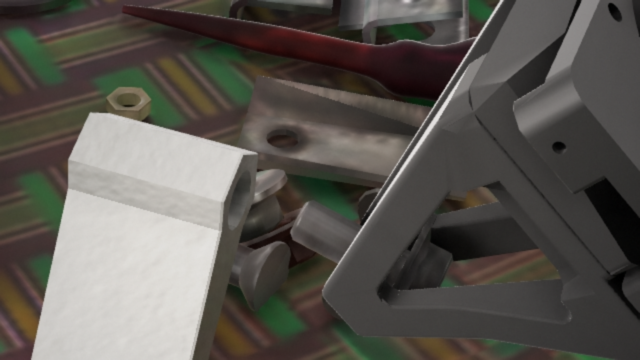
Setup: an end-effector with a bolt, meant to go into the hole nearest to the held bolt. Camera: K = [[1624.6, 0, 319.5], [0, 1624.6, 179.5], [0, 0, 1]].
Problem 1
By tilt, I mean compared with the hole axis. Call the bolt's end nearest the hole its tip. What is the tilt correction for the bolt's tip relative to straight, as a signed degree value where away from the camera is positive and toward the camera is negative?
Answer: +9°

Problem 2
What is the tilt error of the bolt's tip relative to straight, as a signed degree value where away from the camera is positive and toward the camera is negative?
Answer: -9°

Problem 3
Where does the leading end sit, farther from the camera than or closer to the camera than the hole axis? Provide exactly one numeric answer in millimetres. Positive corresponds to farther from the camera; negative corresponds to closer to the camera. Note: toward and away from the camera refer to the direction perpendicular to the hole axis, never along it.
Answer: 7.2

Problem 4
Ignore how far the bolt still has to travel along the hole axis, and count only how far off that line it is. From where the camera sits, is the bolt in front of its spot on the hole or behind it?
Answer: behind

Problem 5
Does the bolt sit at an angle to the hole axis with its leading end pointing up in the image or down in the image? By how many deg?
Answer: 12° up

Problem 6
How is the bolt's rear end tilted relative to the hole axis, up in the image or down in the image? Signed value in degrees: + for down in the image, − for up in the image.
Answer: 12
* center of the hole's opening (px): (239, 200)
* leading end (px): (298, 217)
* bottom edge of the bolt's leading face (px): (287, 237)
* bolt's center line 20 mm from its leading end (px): (375, 258)
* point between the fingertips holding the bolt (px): (360, 277)
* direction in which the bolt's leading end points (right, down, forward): [-0.88, -0.47, 0.07]
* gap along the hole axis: 12.7 mm
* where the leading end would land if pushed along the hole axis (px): (247, 203)
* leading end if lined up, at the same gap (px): (291, 214)
